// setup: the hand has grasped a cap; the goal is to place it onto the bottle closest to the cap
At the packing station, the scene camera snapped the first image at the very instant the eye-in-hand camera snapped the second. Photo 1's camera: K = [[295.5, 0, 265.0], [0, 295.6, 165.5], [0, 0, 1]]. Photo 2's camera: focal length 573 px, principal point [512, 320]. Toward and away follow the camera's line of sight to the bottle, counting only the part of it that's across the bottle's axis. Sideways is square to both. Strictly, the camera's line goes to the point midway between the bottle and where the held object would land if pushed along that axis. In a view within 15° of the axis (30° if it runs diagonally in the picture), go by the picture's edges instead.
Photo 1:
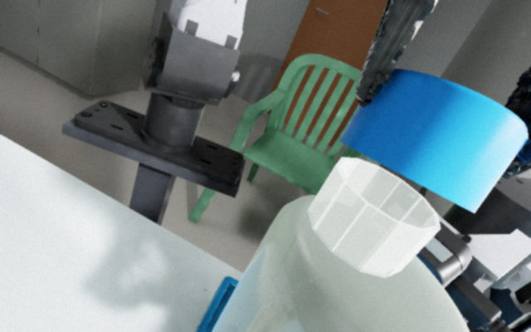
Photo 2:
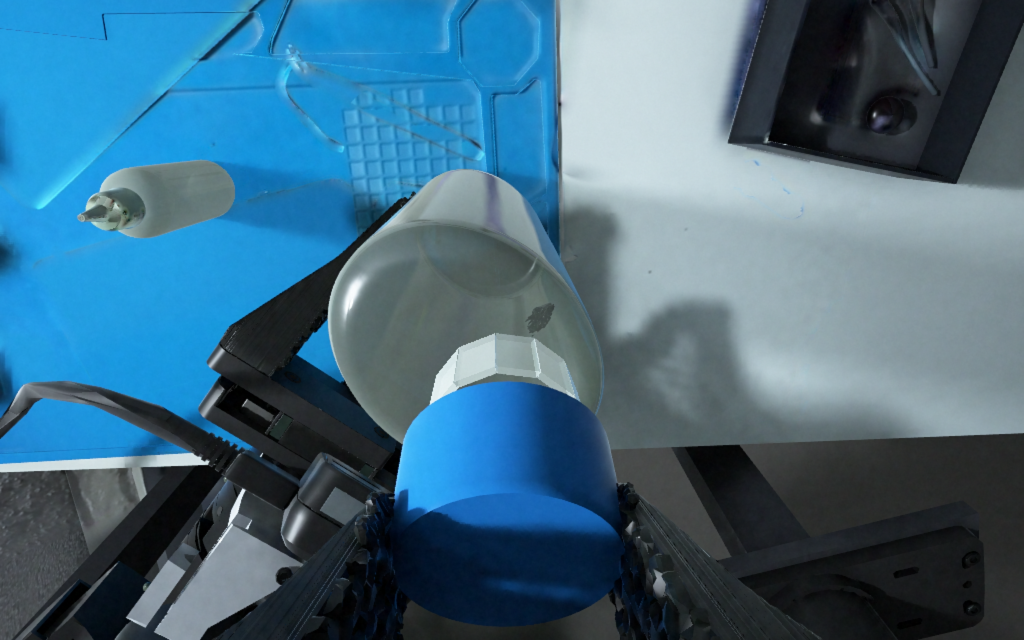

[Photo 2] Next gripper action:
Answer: Tilt the cap's tail end 16.6° toward the viewer, pivoting on its leading end. Then guide it straight on.
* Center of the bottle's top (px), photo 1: [387, 189]
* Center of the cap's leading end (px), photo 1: [400, 173]
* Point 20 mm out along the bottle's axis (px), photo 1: [432, 130]
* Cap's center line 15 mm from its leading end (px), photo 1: [431, 125]
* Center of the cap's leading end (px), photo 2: [506, 459]
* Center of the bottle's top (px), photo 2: [506, 443]
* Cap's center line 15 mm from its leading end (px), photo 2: [507, 530]
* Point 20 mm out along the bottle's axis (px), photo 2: [509, 508]
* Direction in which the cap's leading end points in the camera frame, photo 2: [-0.02, -0.58, 0.81]
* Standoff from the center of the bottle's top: 6.2 mm
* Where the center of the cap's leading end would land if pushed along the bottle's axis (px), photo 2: [505, 441]
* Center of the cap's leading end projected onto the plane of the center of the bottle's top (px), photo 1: [387, 190]
